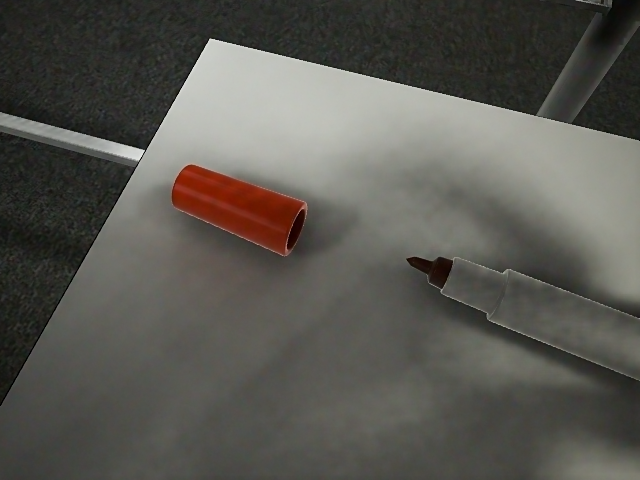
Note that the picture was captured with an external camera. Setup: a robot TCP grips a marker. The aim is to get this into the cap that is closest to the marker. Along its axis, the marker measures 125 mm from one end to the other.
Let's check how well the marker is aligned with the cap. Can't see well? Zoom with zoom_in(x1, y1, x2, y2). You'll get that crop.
zoom_in(210, 80, 550, 420)
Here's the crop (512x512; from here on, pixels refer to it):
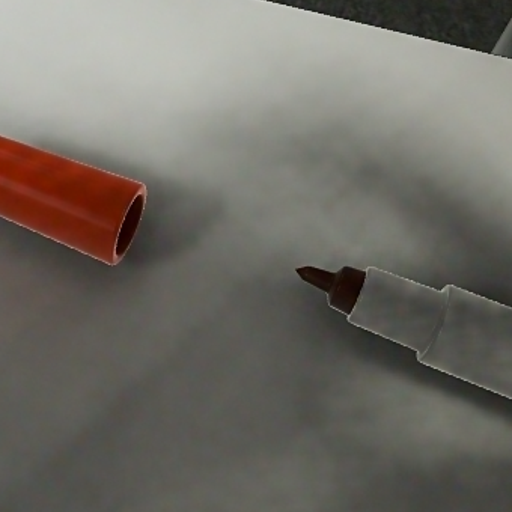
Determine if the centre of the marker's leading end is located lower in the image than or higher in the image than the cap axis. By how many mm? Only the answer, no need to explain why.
3.4 mm higher
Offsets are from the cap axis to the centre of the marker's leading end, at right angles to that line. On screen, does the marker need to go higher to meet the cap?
No
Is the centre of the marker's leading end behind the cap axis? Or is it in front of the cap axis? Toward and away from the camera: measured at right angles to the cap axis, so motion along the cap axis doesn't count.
Behind
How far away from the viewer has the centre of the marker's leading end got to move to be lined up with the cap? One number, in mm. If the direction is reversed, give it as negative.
-2.9
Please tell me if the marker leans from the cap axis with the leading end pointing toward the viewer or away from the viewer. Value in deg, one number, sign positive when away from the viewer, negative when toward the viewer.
0
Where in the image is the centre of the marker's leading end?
(295, 269)
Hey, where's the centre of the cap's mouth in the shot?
(130, 225)
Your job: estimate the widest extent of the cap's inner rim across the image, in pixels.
64
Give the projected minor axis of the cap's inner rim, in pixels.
13
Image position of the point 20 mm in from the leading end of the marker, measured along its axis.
(399, 309)
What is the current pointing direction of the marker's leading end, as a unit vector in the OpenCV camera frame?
[-0.92, -0.36, 0.16]
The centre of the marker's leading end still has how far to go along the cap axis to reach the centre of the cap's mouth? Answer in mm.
31.4 mm
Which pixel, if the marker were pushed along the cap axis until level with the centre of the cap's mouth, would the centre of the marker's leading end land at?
(139, 209)
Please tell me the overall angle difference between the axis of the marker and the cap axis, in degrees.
0
